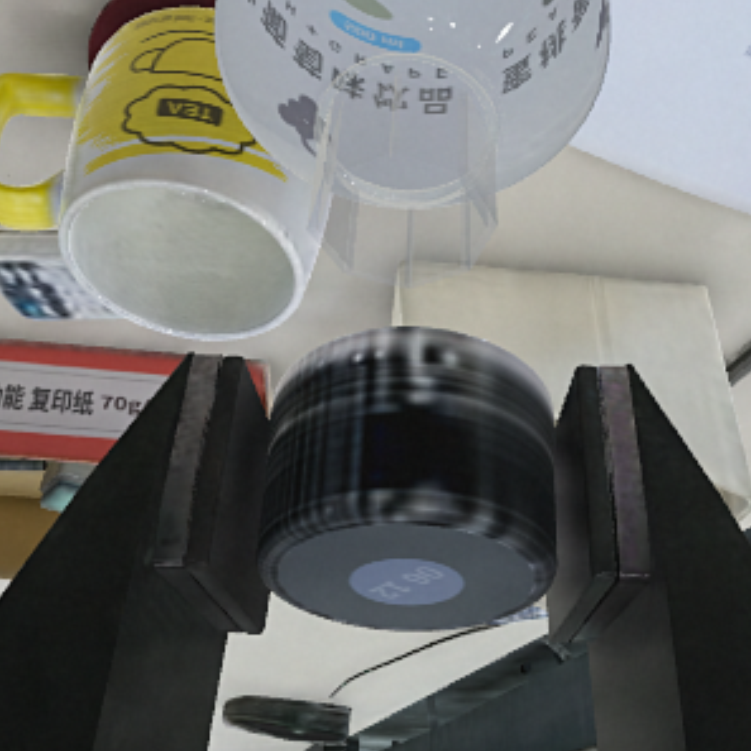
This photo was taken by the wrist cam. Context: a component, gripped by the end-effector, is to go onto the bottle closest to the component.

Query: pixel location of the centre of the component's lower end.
(412, 416)
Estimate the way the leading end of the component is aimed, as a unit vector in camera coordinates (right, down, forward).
[0.02, -0.81, 0.59]
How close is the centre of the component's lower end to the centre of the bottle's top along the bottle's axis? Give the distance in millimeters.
32.0 mm
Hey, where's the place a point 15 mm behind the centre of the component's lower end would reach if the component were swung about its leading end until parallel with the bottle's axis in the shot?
(408, 540)
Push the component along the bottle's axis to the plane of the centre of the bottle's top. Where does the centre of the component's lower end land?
(420, 213)
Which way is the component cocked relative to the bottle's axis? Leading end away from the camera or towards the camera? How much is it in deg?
5 deg away
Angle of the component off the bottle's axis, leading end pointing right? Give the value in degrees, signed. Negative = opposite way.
0
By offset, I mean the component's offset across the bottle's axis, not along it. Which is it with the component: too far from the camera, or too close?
Too close to the camera, 3.1 mm.
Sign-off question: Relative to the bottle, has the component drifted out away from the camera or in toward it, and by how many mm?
In toward the camera, 3.1 mm
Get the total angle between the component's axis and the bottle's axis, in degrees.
5
